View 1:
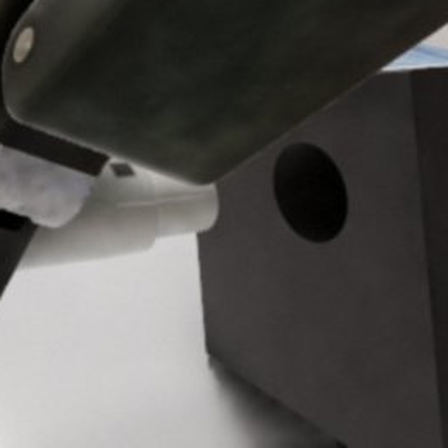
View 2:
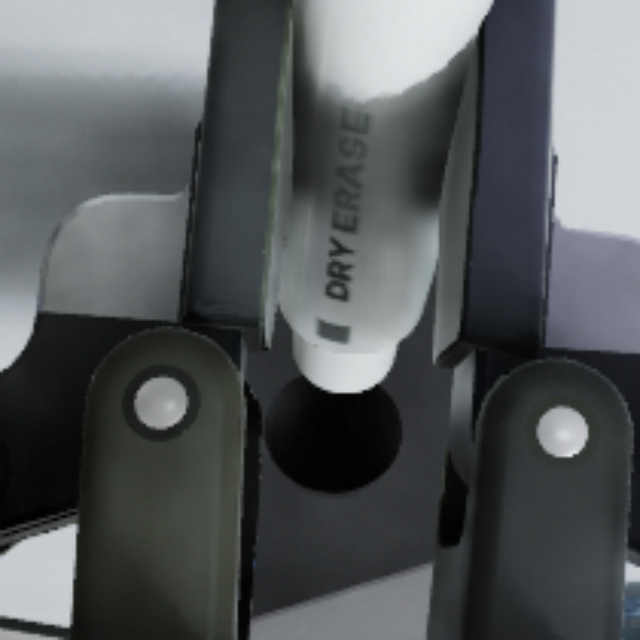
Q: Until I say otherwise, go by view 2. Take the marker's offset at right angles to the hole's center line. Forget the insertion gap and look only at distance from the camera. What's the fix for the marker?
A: Move it away from the camera.

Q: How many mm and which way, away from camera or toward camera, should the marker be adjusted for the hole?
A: 2 mm away from the camera.

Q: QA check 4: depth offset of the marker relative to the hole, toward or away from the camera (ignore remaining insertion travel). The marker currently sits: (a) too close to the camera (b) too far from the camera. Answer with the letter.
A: a
